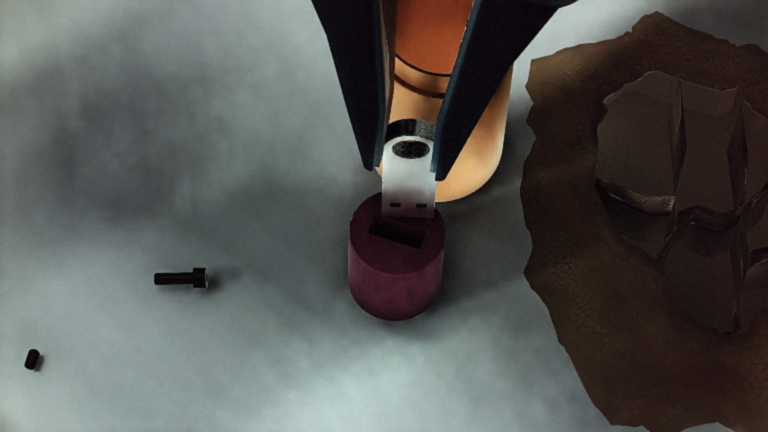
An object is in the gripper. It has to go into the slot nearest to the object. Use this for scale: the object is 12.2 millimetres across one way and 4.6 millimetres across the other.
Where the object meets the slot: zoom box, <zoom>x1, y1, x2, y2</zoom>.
<zoom>300, 80, 500, 280</zoom>
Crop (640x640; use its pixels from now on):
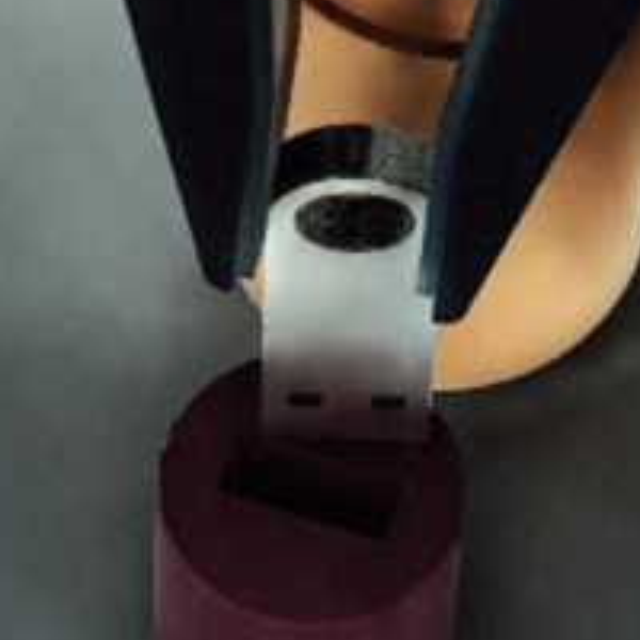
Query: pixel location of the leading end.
x=344, y=413
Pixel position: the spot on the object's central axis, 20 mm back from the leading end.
x=351, y=282
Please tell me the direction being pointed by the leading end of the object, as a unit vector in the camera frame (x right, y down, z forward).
[-0.01, 0.46, 0.89]
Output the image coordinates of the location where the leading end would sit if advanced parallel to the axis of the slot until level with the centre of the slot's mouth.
x=344, y=423
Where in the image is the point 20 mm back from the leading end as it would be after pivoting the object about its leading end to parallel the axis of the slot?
x=353, y=287
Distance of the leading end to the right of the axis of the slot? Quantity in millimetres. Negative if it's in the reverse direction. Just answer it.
+2
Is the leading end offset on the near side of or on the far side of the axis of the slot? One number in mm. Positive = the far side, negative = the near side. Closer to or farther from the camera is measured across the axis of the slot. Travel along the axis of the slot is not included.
+5
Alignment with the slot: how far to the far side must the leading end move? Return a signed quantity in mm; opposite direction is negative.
-5
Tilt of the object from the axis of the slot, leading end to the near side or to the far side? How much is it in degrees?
1 degree to the near side
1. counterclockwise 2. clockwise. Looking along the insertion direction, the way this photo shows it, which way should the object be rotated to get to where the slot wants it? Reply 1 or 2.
2
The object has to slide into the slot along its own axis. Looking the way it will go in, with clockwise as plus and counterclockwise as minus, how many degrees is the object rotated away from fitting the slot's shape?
-18°
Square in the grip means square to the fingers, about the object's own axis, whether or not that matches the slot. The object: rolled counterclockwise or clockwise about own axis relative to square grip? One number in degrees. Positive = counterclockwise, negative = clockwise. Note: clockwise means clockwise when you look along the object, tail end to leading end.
+9
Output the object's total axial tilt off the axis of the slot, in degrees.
1
